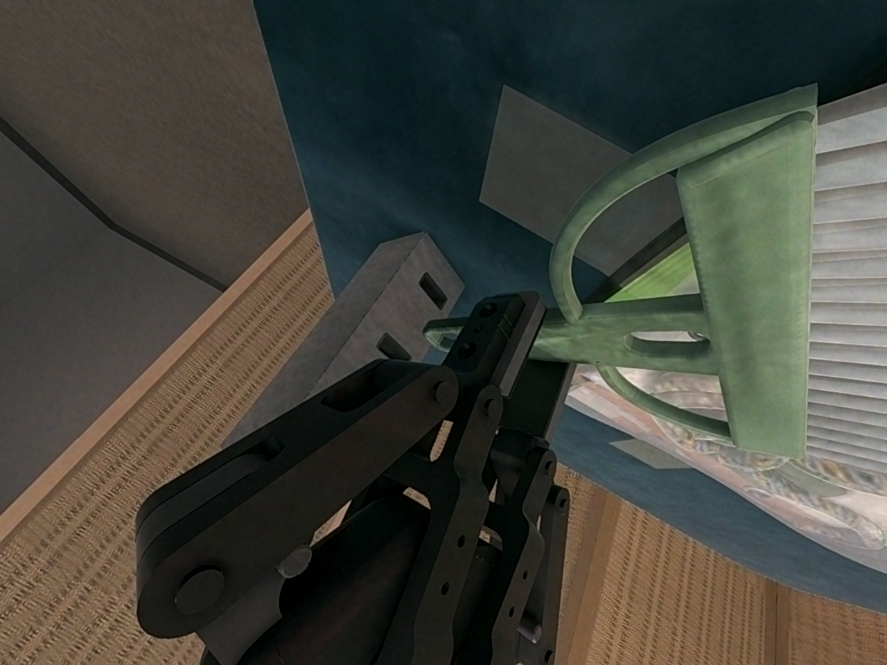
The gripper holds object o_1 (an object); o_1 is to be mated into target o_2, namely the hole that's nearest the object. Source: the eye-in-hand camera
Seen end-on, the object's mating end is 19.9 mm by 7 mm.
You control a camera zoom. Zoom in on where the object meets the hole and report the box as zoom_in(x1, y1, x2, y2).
zoom_in(370, 280, 480, 390)
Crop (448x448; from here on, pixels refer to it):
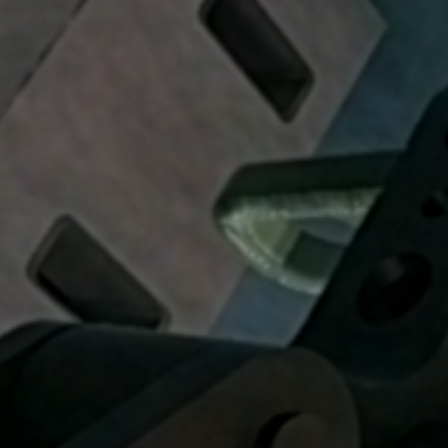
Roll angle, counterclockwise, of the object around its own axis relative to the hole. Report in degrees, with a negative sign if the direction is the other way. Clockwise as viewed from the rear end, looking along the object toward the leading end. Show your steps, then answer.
Across its leading end, its midline runs from (225,248) to (251,204)
Matched to the hole, that would run from (225,248) to (251,204)
So it's rolled about 0°
=> 0
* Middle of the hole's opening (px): (102,295)
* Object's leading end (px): (238,226)
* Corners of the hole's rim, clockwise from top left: (68,219), (167,314), (134,369), (30,275)
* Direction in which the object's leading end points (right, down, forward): [-0.70, -0.01, 0.71]
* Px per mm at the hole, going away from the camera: 5.8
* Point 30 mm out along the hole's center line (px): (250,314)
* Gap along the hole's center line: 27.4 mm
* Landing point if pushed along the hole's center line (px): (104,218)
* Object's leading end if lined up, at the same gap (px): (236,312)
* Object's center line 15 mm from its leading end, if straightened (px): (326,231)
